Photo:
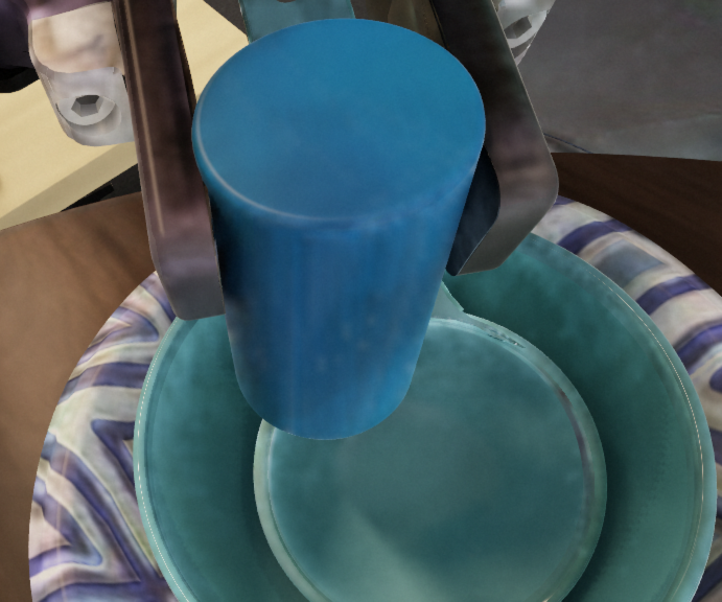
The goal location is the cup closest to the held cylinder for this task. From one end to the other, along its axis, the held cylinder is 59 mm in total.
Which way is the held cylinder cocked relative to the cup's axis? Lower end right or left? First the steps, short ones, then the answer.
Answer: Lower end at [321, 359]
50 mm back along its center line: [329, 170]
If it were straight, that would be at [278, 163]
The difference has a component of 49.6 px right
At about 8.66 px/mm, that's 49.6 / 8.66 = 5.7 mm
Its top leans asin(5.7 / 50) = 7° that way, so its lower end points left
Answer: Left
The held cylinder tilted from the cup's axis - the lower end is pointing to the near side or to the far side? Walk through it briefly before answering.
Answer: If it were straight, the held cylinder would be seen about 28° from end-on
It's seen about 26° from end-on
Its top leans 28 - 26 = 2° to the near side, so its lower end points to the far side
Answer: Far side
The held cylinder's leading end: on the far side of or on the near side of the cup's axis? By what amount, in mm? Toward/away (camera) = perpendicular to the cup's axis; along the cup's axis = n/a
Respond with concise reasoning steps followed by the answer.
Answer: Lower end at [321, 359], cup at [389, 419]
Gap along the axis ≈ 2.3 mm
Pushed straight in, it lands at [323, 365]
Its miss has a component of 61.7 px to the far side
Scale that way ≈ 5.32 px/mm
Offset = 61.7 / 5.32 = 11.6 mm
Answer: Far side, 11.6 mm
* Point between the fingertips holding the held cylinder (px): [347, 268]
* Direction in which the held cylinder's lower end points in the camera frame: [0.14, 0.51, 0.85]
